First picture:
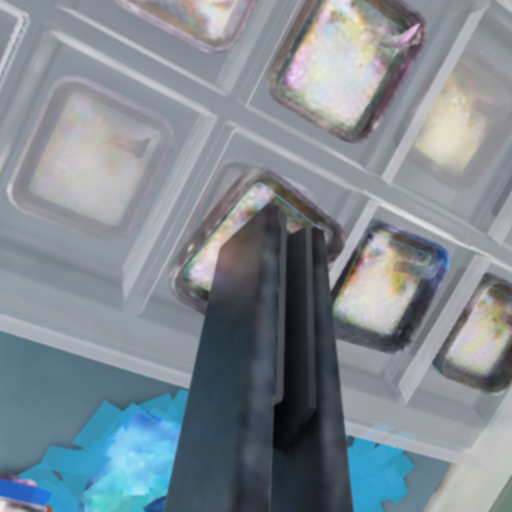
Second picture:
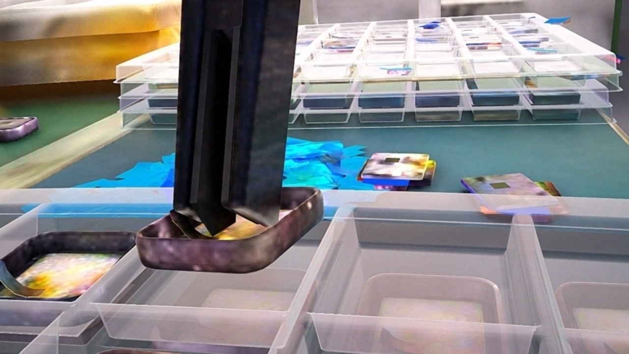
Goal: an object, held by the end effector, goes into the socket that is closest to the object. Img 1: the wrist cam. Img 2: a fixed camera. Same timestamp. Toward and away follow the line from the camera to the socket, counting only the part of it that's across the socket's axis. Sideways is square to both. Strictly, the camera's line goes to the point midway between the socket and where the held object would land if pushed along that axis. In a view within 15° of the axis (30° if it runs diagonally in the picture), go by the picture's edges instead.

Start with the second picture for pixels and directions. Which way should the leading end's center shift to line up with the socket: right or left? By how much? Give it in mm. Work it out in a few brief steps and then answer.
Leading end at [238, 240], socket at [231, 248]
Gap along the axis ≈ 3.0 mm
Pushed straight in, it lands at [238, 250]
Its miss has a component of 7.5 px right
Scale that way ≈ 3.56 px/mm
Offset = 7.5 / 3.56 = 2.1 mm
Final answer: left, 2.1 mm
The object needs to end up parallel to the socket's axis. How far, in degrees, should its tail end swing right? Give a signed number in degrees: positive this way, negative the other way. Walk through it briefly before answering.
Leading end at [238, 240]
10 mm back along its center line: [232, 207]
If it were straight, that would be at [234, 207]
The difference has a component of 2.4 px left
At about 3.65 px/mm, that's 2.4 / 3.65 = 0.7 mm
Its tail end leans asin(0.7 / 10) = 4° that way, so its leading end points right
Final answer: 4
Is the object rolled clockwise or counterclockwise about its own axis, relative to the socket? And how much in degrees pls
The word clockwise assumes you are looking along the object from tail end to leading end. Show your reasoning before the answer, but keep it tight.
Across its leading end, its midline runs from [181, 239] to [300, 243]
Matched to the socket, that would run from [174, 243] to [304, 237]
So it's rolled about 11° clockwise
Final answer: clockwise, 11°
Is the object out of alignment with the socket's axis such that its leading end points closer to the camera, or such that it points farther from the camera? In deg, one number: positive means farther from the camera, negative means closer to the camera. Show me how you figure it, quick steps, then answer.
If it were straight, the object would be seen about 66° from end-on
It's seen about 71° from end-on
Its tail end leans 71 - 66 = 5° farther from the camera, so its leading end points closer to the camera
Final answer: -5
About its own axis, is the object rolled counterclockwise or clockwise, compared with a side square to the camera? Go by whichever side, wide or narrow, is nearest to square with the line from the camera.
clockwise
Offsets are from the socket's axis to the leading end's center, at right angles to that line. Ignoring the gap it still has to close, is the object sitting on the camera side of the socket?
Yes
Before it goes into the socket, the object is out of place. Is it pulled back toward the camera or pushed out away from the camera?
Pulled back
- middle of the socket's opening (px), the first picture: [258, 253]
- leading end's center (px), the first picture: [254, 249]
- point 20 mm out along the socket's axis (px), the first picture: [272, 278]
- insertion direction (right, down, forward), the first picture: [-0.25, -0.25, 0.94]
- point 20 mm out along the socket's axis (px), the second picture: [224, 182]
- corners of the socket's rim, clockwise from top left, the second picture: [90, 301], [194, 204], [337, 208], [286, 314]
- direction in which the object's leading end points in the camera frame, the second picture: [0.13, 0.96, 0.25]
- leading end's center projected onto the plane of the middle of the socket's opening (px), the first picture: [252, 246]
